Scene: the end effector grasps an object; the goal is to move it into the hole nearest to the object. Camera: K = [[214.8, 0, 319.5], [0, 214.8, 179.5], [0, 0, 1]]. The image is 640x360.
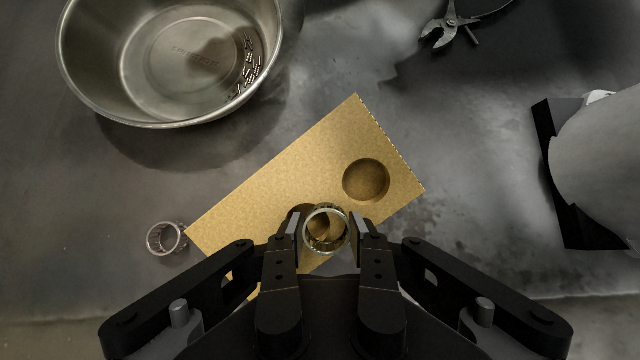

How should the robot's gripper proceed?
Swing the object's tail end 3° away from the camera, pivoting on its leading end. Move the object 14.3 mm left and 3.3 mm away from the camera. Then push it straight in.
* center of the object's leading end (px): (326, 223)
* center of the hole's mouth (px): (307, 225)
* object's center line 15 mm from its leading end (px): (326, 231)
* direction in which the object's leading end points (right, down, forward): [0.02, -0.14, 0.99]
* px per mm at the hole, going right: 1.3
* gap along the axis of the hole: 1.8 mm
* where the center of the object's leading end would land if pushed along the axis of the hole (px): (326, 222)
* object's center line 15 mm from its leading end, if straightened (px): (326, 232)
